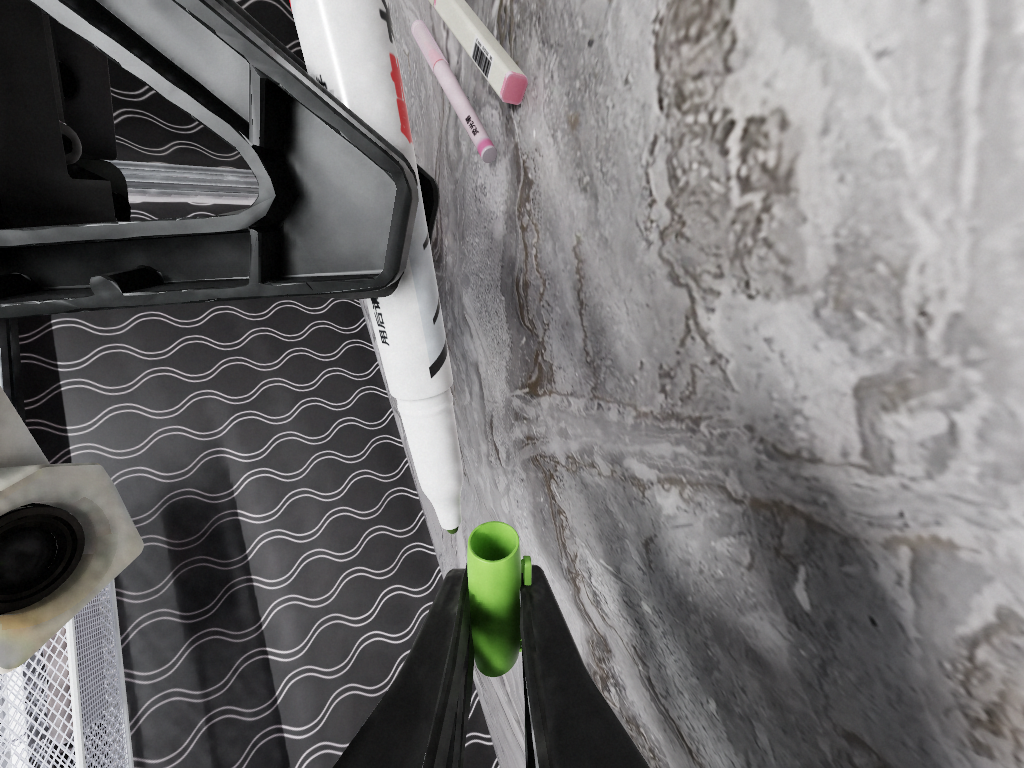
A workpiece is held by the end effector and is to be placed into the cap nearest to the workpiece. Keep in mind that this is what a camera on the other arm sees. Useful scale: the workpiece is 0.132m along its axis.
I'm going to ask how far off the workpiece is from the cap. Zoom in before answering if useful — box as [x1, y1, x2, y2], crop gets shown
[330, 380, 550, 600]
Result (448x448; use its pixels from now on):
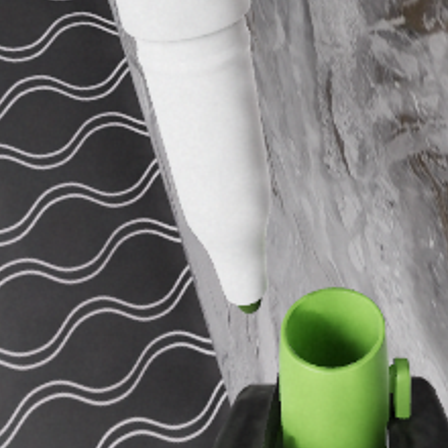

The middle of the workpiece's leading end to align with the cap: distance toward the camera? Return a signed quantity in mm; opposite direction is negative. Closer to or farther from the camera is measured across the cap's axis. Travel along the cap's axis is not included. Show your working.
Leading end at (251, 311), cap at (333, 327)
Gap along the axis ≈ 5.3 mm
Pushed straight in, it lands at (255, 349)
Its miss has a component of 13.2 px toward the camera
Scale that way ≈ 8.08 px/mm
Offset = 13.2 / 8.08 = 1.6 mm
Answer: -1.6

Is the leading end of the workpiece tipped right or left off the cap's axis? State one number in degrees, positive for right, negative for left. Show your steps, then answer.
Leading end at (251, 311)
30 mm back along its center line: (193, 39)
If it were straight, that would be at (224, 39)
The difference has a component of 32.0 px left
At about 12.73 px/mm, that's 32.0 / 12.73 = 2.5 mm
Its rear end leans asin(2.5 / 30) = 5° that way, so its leading end points right
Answer: 5

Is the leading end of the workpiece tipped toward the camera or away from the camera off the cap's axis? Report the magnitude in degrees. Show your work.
Leading end at (251, 311)
30 mm back along its center line: (193, 39)
If it were straight, that would be at (224, 39)
The difference has a component of 4.3 px away from the camera
At about 5.92 px/mm, that's 4.3 / 5.92 = 0.7 mm
Its rear end leans asin(0.7 / 30) = 1° that way, so its leading end points toward the camera
Answer: 1° toward

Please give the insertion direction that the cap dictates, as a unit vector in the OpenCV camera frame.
[0.00, 0.90, 0.44]

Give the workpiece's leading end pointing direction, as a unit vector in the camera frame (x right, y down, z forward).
[0.09, 0.90, 0.43]
